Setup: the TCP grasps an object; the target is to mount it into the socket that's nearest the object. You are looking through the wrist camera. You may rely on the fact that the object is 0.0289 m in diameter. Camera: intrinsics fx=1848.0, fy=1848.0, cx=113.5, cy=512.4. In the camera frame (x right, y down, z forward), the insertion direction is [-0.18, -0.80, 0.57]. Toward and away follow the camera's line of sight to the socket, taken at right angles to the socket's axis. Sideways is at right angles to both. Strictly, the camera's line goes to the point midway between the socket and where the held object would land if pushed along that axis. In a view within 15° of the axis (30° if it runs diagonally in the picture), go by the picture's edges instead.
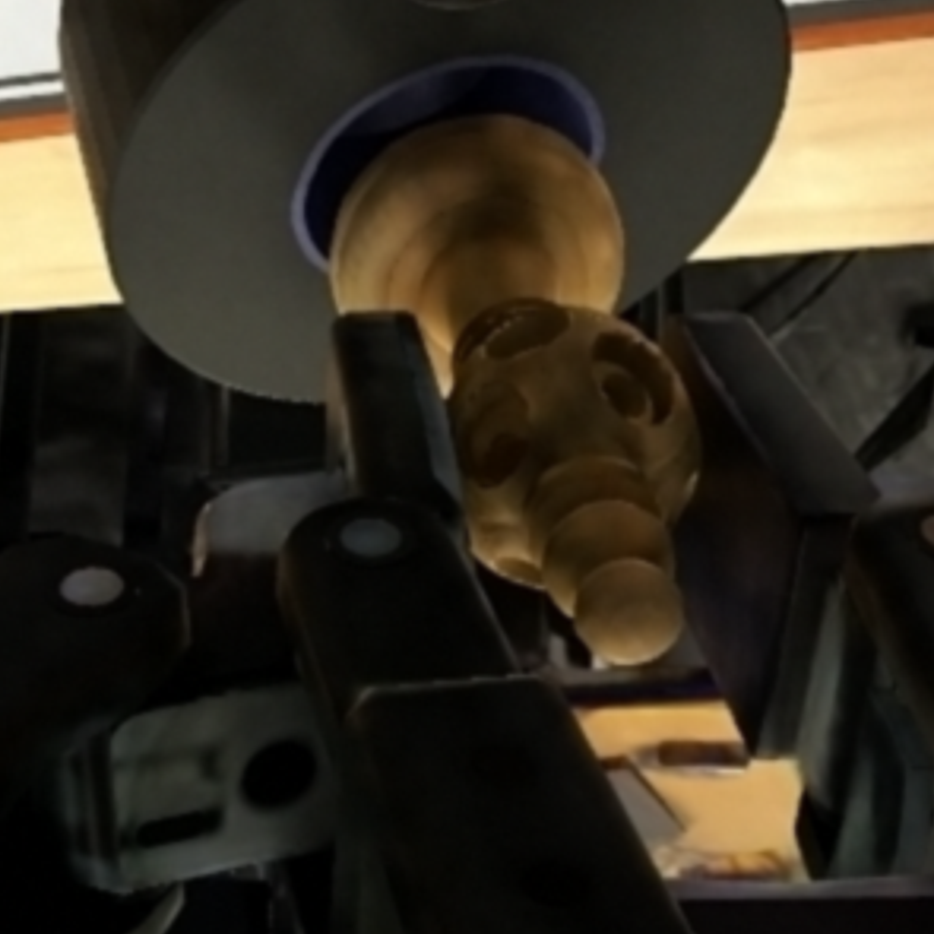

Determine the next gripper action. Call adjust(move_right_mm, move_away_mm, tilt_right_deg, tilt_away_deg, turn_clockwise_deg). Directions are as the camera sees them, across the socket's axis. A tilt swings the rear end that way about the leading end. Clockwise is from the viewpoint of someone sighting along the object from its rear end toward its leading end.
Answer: adjust(0.5, -0.4, 0, 26, 0)
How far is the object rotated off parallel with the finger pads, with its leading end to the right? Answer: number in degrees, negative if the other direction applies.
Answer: -1
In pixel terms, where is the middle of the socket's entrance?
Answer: x=447, y=181
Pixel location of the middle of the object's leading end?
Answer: x=469, y=247
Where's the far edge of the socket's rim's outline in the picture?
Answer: x=482, y=267
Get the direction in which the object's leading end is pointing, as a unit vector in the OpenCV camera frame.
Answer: [0.00, -0.52, 0.86]
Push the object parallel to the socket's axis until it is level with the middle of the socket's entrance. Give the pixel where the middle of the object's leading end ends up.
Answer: x=444, y=186
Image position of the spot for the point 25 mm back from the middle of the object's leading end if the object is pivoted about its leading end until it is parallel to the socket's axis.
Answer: x=547, y=437
